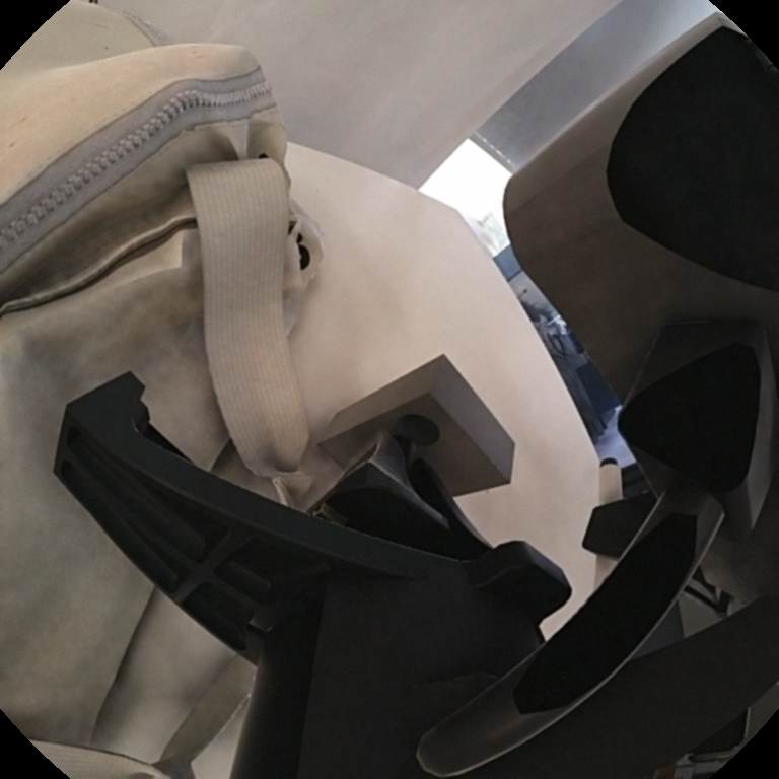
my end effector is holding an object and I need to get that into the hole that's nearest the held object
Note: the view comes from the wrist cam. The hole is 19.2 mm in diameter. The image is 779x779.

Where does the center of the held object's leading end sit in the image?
(399, 447)
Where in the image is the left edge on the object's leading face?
(384, 441)
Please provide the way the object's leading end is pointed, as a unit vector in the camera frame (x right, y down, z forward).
[0.23, -0.55, 0.80]
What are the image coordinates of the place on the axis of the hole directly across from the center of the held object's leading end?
(415, 436)
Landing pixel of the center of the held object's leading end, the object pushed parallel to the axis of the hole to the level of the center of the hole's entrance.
(402, 441)
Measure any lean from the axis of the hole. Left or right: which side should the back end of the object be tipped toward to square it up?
Left
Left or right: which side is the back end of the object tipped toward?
Right
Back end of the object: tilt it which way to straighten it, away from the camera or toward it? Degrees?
Away from the camera, 8°
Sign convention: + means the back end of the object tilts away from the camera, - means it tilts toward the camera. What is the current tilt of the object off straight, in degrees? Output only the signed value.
-8
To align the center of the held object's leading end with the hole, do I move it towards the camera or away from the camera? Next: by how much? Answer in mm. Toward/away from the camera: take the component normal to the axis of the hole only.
Towards, 10 mm
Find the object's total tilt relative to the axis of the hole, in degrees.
9°
